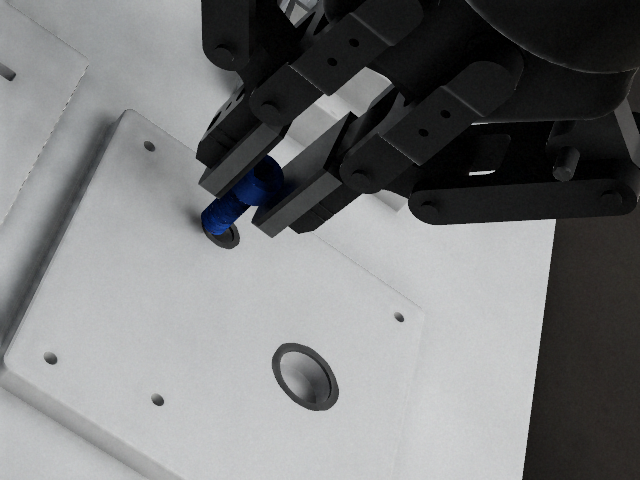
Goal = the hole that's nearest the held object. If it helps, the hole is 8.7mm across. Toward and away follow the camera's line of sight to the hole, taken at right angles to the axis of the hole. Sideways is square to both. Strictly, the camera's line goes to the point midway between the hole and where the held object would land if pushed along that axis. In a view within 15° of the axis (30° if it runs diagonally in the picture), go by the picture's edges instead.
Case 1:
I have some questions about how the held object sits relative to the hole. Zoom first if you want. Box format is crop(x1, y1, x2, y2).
crop(150, 140, 290, 280)
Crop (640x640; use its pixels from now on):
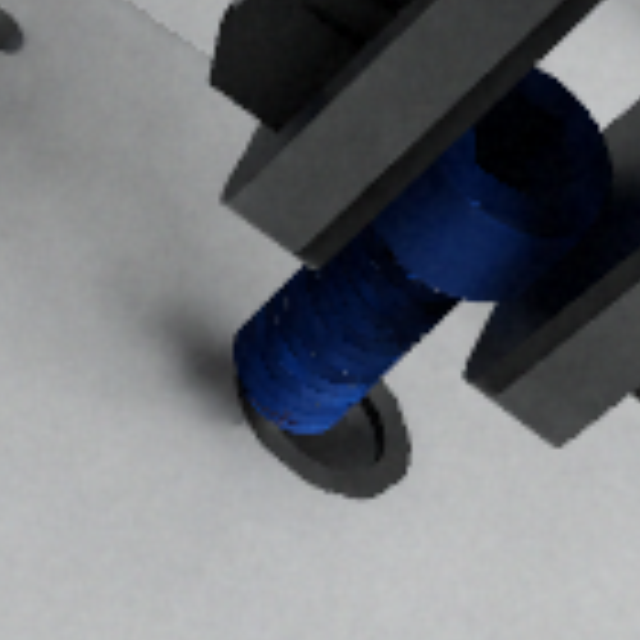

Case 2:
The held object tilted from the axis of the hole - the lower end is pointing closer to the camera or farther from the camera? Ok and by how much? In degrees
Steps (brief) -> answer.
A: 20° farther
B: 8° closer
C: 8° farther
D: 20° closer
If it were straight, the held object would be seen about 52° from end-on
It's seen about 44° from end-on
Its back end leans 52 - 44 = 8° closer to the camera, so its lower end points farther from the camera
Final answer: C

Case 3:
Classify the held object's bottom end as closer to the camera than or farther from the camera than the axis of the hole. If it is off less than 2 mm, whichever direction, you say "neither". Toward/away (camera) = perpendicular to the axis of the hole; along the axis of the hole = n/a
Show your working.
Lower end at (286, 376), hole at (325, 413)
Gap along the axis ≈ 4.2 mm
Pushed straight in, it lands at (250, 415)
Its miss has a component of 52.9 px closer to the camera
Scale that way ≈ 10.16 px/mm
Offset = 52.9 / 10.16 = 5.2 mm
Final answer: closer

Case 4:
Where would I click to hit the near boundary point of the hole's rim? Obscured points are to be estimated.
(294, 446)

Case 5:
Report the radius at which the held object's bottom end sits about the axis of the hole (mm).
6.2 mm
